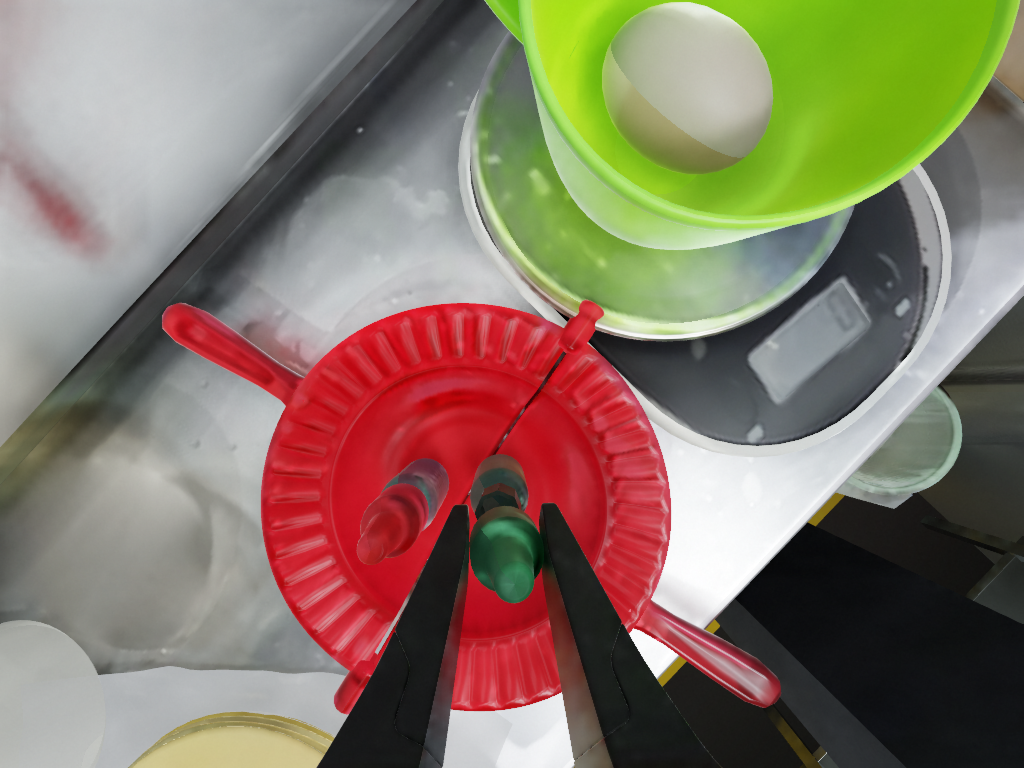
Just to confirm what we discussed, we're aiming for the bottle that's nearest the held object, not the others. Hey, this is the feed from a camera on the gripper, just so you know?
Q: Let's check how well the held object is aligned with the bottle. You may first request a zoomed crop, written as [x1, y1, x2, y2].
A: [420, 450, 610, 640]
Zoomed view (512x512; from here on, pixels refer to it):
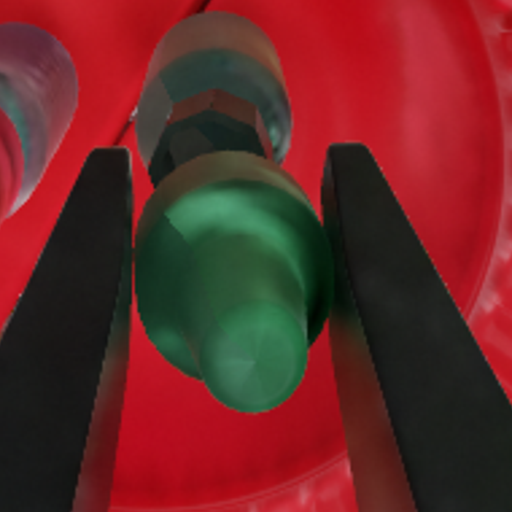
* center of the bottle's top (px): [209, 171]
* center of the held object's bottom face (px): [226, 241]
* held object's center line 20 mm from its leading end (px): [232, 308]
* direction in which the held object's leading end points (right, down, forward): [-0.05, 0.09, 0.99]
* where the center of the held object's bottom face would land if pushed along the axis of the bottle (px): [232, 184]
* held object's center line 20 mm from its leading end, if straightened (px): [217, 327]
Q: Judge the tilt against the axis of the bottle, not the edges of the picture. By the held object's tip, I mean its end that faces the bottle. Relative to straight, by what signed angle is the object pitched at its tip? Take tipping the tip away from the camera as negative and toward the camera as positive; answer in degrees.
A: -5°
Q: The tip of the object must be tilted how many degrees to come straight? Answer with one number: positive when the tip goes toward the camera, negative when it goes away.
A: +5°
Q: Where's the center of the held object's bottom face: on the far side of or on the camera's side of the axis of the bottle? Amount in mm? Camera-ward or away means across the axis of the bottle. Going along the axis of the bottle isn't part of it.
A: 1.3 mm to the far side
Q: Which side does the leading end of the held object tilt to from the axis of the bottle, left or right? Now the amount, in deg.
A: 3 degrees left
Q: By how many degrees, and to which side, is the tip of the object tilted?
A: 3° to the left
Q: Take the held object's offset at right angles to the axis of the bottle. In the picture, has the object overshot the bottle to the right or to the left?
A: It has overshot to the right.
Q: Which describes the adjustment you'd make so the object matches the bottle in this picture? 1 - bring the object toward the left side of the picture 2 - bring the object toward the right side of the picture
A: 1
